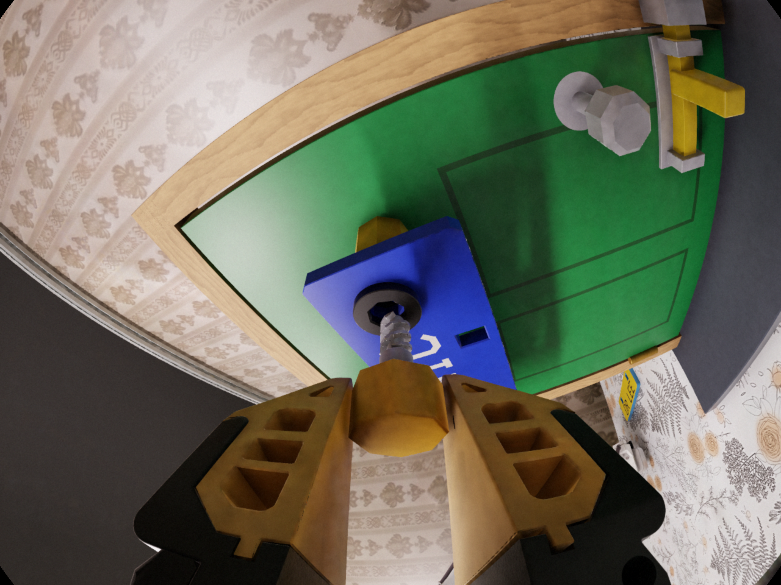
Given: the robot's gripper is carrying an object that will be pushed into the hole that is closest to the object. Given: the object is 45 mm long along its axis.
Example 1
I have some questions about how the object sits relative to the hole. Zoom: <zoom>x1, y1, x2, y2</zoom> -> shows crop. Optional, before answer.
<zoom>300, 280, 460, 440</zoom>
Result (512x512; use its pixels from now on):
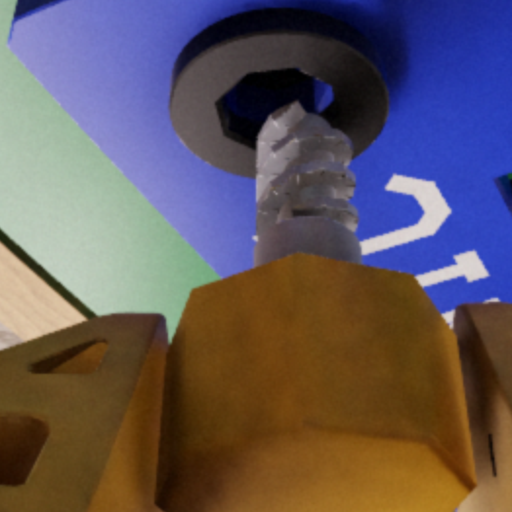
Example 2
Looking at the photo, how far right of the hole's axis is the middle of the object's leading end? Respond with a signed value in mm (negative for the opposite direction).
2.6
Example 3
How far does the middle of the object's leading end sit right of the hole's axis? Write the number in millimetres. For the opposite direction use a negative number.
2.6
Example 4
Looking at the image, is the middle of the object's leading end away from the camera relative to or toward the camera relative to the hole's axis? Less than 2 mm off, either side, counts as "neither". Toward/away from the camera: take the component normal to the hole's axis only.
neither
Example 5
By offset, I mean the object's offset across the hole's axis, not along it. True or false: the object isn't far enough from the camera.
False
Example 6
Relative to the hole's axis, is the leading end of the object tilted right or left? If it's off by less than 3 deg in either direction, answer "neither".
neither
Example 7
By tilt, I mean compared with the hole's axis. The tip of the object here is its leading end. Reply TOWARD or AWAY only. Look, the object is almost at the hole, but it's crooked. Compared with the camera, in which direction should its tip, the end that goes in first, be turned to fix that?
TOWARD
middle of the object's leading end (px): (304, 131)
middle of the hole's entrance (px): (279, 112)
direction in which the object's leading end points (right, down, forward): [-0.01, -0.60, 0.80]
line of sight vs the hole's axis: 47 deg
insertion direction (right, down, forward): [-0.03, -0.69, 0.73]
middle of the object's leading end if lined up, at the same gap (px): (279, 123)
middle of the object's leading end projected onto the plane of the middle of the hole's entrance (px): (303, 121)
